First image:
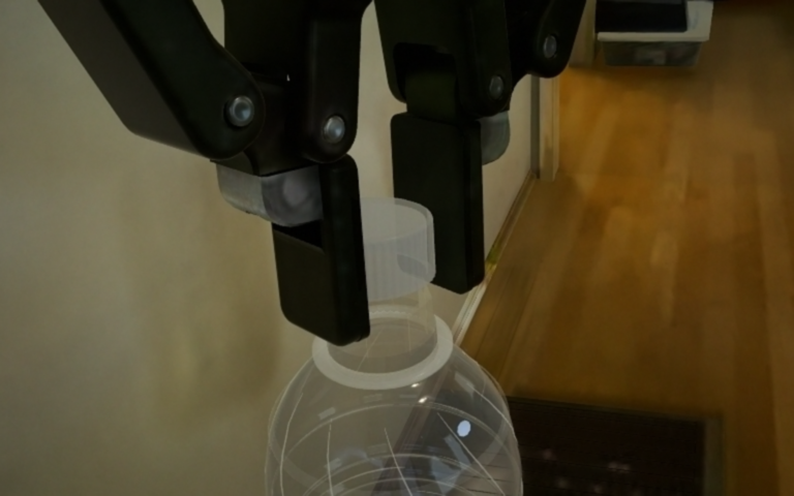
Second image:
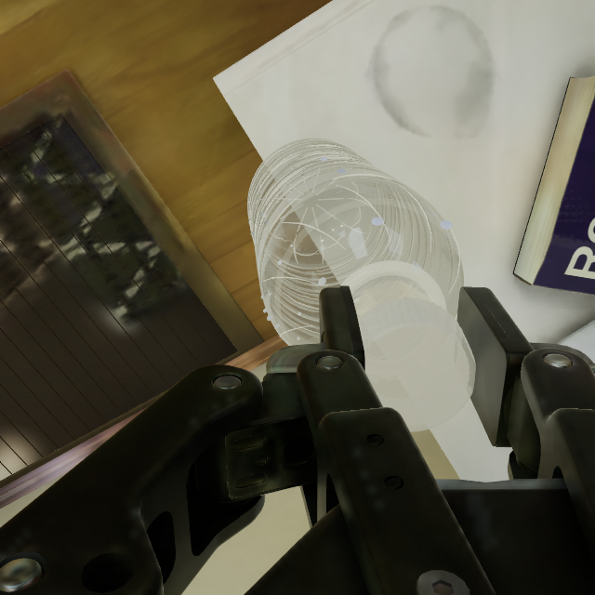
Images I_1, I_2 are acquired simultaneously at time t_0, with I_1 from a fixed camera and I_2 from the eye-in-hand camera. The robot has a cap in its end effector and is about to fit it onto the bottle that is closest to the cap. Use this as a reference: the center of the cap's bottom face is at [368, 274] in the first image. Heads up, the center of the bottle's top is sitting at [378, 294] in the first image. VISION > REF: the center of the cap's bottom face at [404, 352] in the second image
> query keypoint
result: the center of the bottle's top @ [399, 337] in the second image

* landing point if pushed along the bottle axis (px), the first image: [370, 291]
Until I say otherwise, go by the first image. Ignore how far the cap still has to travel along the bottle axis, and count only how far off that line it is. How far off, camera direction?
1.5 mm too far from the camera.
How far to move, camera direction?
1.5 mm toward the camera.
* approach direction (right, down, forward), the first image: [0.06, 0.88, 0.47]
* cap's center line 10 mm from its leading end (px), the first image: [366, 231]
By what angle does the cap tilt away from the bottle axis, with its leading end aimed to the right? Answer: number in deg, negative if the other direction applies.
-2
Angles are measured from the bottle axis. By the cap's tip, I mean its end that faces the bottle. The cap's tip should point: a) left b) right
b
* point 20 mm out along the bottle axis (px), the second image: [421, 371]
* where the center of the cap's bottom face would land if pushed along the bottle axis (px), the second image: [400, 345]
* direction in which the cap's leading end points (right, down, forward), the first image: [0.04, 0.93, 0.36]
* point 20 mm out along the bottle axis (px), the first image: [371, 212]
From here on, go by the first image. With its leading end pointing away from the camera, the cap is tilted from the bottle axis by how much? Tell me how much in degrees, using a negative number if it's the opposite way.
-7
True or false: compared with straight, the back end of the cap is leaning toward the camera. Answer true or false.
false
